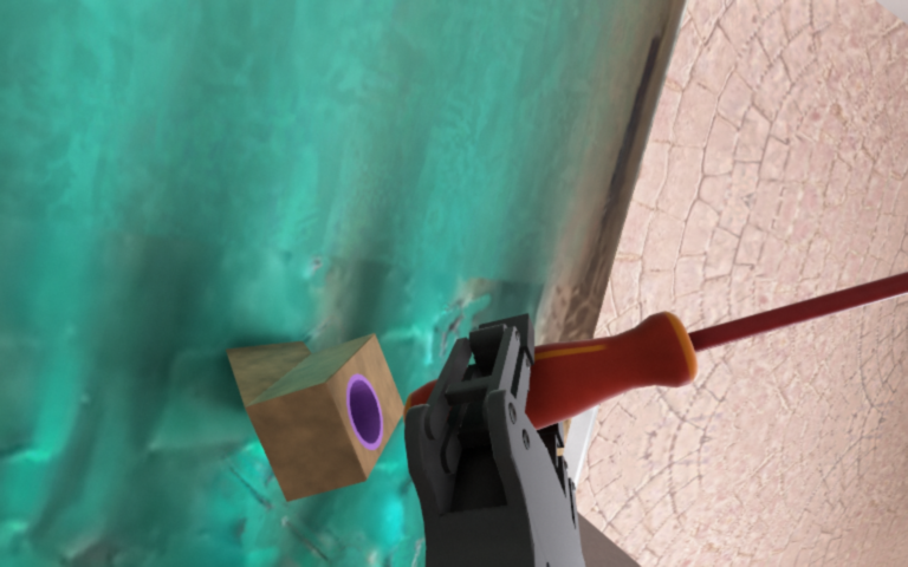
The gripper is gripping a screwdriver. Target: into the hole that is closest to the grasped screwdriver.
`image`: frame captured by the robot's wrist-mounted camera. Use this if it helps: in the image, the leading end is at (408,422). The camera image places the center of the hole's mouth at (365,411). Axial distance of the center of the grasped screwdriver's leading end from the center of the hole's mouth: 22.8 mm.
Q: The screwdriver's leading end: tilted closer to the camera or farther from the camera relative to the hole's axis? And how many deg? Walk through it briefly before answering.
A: If it were straight, the screwdriver would be seen about 69° from end-on
It's seen about 71° from end-on
Its back end leans 71 - 69 = 2° farther from the camera, so its leading end points closer to the camera
Final answer: closer, 2°
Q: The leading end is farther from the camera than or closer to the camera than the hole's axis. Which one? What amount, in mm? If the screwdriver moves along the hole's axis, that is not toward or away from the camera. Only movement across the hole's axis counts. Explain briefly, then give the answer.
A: Leading end at (408,422), hole at (365,411)
Gap along the axis ≈ 22.8 mm
Pushed straight in, it lands at (352,438)
Its miss has a component of 19.1 px closer to the camera
Scale that way ≈ 1.14 px/mm
Offset = 19.1 / 1.14 = 16.8 mm
Final answer: closer, 16.8 mm
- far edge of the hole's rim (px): (378,408)
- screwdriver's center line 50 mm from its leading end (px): (540,385)
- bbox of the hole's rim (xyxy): [349, 379, 380, 443]
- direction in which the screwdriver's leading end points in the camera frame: [-0.93, 0.31, 0.18]
